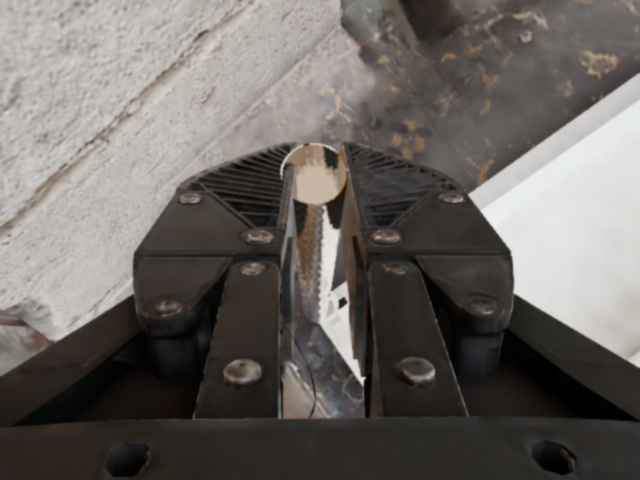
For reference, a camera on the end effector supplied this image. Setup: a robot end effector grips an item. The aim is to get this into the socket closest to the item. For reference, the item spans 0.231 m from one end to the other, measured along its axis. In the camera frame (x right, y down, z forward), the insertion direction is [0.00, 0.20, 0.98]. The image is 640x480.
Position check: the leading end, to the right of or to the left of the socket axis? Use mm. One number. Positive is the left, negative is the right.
5.0

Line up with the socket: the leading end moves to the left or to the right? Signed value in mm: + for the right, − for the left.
5.0

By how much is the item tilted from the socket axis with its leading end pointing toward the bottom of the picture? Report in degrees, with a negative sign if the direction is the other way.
4

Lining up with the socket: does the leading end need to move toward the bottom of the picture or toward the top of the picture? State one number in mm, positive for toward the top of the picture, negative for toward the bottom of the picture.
3.9

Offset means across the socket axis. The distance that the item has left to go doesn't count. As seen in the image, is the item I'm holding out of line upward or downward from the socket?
downward
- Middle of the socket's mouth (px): [323, 304]
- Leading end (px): [315, 310]
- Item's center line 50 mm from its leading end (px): [315, 298]
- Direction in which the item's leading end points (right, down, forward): [-0.01, 0.26, 0.96]
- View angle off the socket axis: 5°

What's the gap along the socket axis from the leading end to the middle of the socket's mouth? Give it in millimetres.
Hard to tell from nearly end-on: about 0 to 11 mm. A look from the side would settle it.
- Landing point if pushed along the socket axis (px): [315, 310]
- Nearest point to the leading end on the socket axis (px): [323, 304]
